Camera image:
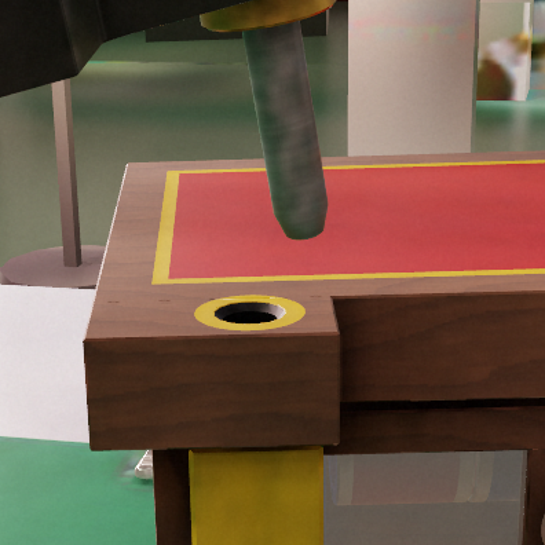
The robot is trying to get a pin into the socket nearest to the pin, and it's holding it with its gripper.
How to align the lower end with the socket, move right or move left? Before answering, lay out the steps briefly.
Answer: Lower end at (305, 234), socket at (249, 312)
Gap along the axis ≈ 11.6 mm
Pushed straight in, it lands at (305, 334)
Its miss has a component of 55.8 px right
Scale that way ≈ 8.74 px/mm
Offset = 55.8 / 8.74 = 6.4 mm
Answer: Left
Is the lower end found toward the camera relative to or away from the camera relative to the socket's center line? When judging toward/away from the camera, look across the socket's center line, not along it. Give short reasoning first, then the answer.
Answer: Lower end at (305, 234), socket at (249, 312)
Gap along the axis ≈ 11.6 mm
Pushed straight in, it lands at (305, 334)
Its miss has a component of 23.5 px toward the camera
Scale that way ≈ 2.84 px/mm
Offset = 23.5 / 2.84 = 8.3 mm
Answer: Toward
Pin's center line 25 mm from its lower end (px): (267, 4)
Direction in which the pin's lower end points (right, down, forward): [0.18, 0.89, 0.43]
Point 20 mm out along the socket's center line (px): (246, 142)
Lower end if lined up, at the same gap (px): (247, 216)
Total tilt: 9 degrees
